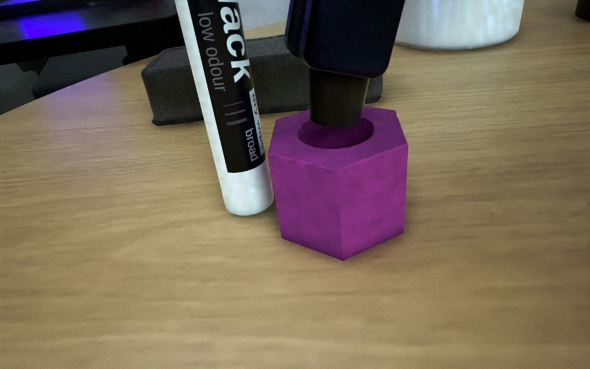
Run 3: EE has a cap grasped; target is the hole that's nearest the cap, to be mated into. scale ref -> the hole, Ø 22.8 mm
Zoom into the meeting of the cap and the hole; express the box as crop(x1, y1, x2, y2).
crop(260, 50, 400, 190)
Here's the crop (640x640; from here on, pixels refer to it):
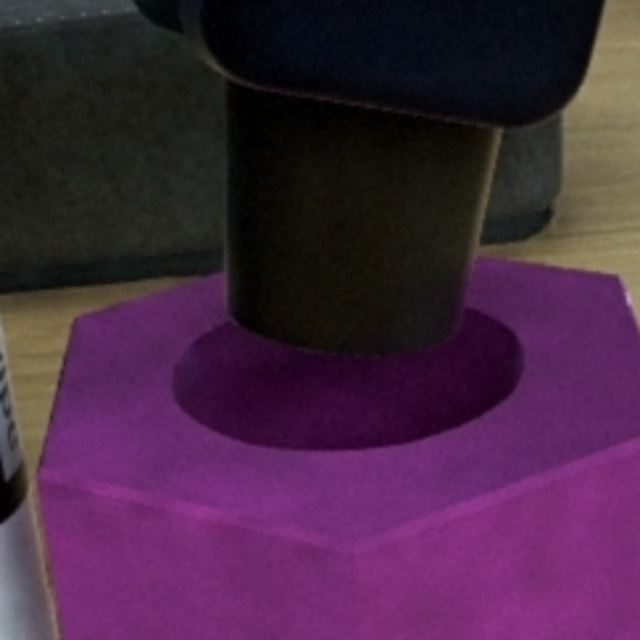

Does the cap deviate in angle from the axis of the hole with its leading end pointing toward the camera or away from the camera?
Toward

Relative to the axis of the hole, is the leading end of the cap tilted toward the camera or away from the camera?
Toward

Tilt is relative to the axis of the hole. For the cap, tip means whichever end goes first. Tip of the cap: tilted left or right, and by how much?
Left by 9°

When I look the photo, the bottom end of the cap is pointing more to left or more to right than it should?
left

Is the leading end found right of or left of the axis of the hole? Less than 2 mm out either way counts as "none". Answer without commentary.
none

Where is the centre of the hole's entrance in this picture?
(346, 365)

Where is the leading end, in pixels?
(342, 317)

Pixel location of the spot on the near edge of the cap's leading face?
(346, 358)

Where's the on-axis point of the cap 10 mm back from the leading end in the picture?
(357, 162)

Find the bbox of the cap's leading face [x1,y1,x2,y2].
[223, 280, 461, 359]

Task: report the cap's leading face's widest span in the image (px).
239 px

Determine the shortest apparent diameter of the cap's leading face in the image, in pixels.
76 px

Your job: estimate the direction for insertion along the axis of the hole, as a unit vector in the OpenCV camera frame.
[0.11, 0.83, 0.55]

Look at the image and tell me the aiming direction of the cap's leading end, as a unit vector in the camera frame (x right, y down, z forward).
[-0.05, 0.88, 0.47]

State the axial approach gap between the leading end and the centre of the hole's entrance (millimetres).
3.2 mm

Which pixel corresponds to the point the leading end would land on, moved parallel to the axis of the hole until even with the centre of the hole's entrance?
(344, 362)

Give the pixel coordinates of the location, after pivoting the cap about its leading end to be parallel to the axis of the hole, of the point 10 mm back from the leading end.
(333, 167)
